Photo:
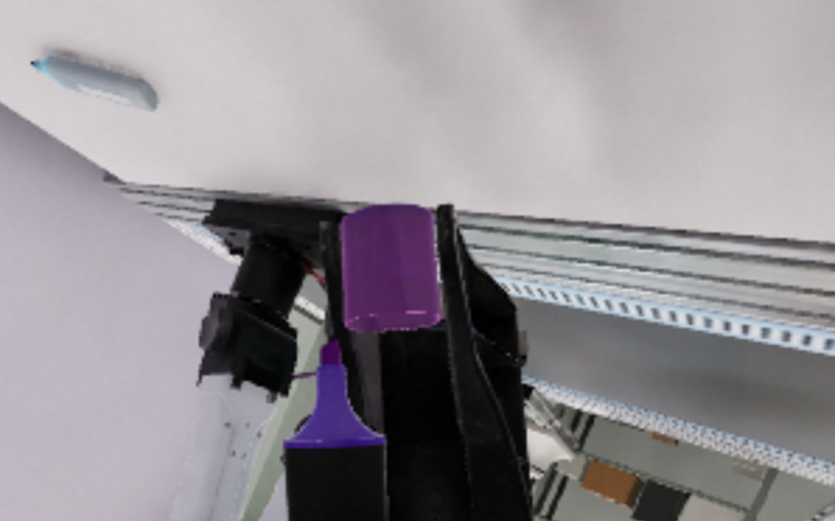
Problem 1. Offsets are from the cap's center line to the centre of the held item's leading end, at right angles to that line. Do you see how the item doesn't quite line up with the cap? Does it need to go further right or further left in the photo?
It needs to go further right.
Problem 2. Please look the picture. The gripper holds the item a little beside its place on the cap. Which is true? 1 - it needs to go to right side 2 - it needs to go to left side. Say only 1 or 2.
1
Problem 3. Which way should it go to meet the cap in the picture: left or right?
Right
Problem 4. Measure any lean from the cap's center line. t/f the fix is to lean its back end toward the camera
true
